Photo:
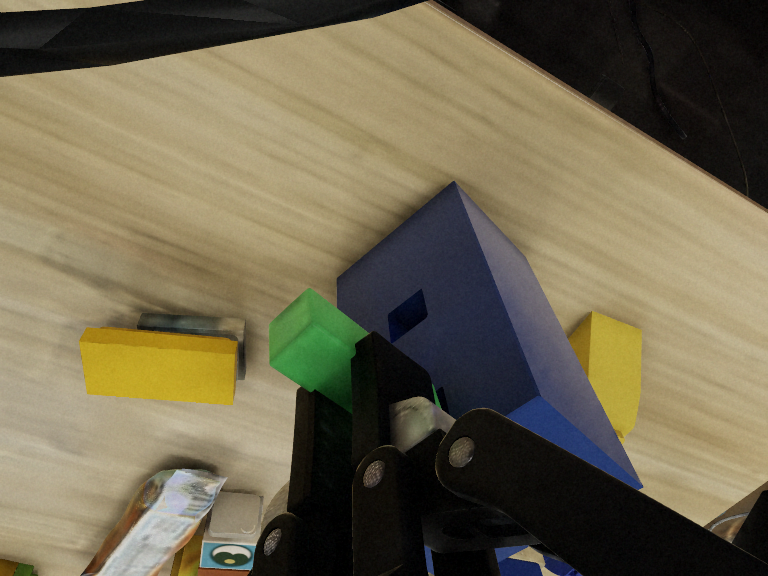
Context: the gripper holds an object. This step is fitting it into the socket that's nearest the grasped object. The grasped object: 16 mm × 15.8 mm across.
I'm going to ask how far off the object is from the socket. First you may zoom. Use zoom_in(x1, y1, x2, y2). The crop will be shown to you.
zoom_in(240, 286, 530, 576)
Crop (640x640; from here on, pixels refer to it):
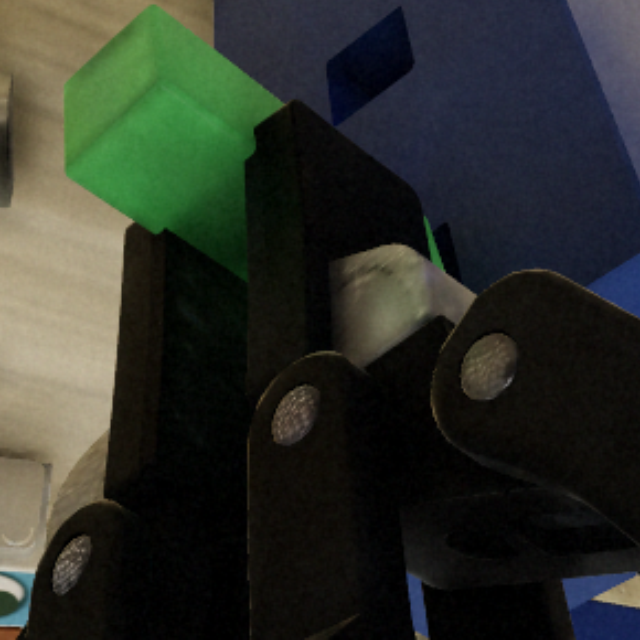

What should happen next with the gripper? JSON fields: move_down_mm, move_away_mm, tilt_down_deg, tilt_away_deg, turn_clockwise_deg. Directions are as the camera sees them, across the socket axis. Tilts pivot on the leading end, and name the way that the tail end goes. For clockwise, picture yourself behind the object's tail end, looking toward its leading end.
{"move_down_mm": -0.1, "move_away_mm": 0.4, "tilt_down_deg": 0, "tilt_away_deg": 0, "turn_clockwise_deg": 5}

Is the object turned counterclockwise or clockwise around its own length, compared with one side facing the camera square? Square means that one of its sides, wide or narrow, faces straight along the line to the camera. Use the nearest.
Clockwise

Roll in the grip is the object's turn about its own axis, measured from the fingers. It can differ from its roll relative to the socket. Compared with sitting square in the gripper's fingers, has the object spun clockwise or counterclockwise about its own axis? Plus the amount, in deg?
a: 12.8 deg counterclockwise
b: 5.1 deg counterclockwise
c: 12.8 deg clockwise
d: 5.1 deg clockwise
b
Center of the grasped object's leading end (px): (397, 294)
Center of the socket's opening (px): (407, 301)
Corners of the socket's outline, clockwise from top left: (352, 285), (448, 219), (470, 319), (364, 386)
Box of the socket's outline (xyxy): [352, 219, 470, 386]
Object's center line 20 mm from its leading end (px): (289, 217)
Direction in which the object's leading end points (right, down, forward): [0.67, 0.57, 0.47]
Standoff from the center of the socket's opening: 2.2 mm
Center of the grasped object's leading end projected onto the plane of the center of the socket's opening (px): (409, 303)
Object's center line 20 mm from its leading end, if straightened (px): (289, 216)
